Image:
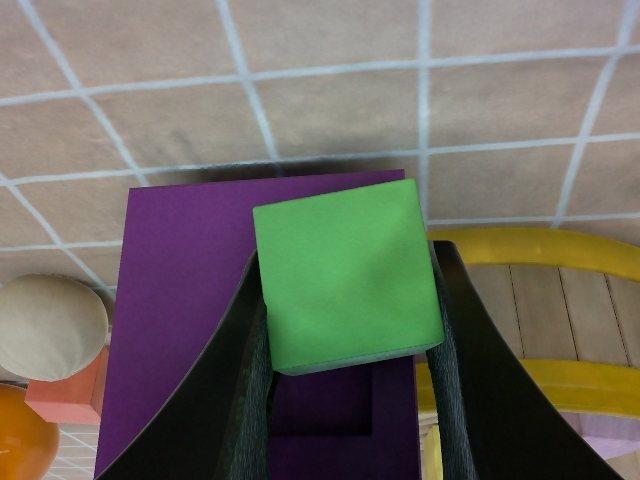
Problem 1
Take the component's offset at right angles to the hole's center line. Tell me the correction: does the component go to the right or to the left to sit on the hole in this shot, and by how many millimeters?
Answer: To the left, 13.5 millimeters
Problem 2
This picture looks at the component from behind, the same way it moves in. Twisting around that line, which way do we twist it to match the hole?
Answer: Clockwise.
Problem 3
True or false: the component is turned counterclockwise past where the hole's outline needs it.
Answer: True
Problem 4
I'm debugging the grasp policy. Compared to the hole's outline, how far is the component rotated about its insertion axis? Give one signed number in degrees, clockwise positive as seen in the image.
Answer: -9°
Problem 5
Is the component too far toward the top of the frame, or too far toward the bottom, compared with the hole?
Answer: Too far toward the top
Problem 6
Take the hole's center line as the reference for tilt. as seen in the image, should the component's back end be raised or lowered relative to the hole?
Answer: it should be raised.
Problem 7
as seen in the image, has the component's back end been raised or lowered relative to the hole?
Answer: it's been lowered.
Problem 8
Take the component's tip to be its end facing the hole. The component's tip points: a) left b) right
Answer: a
